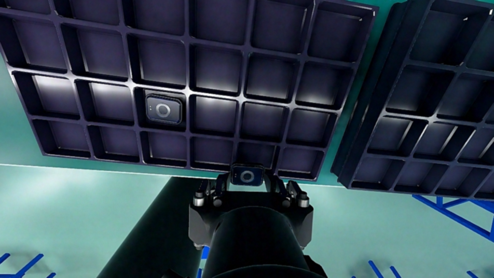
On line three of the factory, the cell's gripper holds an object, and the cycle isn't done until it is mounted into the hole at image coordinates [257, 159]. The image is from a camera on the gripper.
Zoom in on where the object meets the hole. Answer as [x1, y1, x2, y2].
[200, 120, 310, 230]
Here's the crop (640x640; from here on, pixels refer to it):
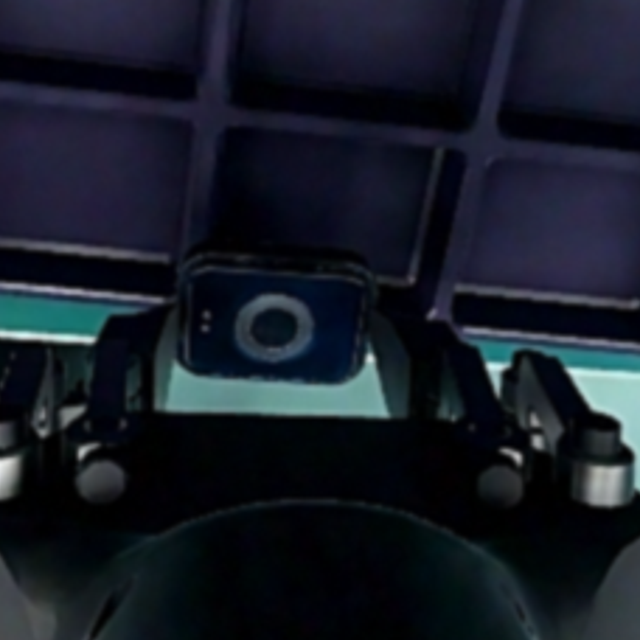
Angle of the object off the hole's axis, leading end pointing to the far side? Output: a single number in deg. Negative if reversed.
0
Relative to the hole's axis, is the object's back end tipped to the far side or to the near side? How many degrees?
0°
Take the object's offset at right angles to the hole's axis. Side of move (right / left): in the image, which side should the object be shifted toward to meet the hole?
Right
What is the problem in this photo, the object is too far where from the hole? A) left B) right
A
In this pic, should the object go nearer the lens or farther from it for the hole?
Nearer
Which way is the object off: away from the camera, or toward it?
away
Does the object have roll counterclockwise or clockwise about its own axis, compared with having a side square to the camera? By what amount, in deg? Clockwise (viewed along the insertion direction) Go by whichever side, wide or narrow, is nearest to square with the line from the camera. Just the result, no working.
8° clockwise
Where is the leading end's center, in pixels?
(273,304)
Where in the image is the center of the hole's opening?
(330,230)
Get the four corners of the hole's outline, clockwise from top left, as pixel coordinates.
(218,122), (473,150), (431,327), (196,304)
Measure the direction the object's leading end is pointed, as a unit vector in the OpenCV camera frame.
[-0.02, -0.37, 0.93]
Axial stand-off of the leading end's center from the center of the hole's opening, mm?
13.0 mm
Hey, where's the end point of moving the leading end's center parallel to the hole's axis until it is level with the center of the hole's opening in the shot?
(272,277)
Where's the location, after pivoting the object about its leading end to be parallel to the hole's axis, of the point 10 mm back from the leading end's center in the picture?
(274,326)
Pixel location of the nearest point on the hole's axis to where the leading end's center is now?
(334,254)
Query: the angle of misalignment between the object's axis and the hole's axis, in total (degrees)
0
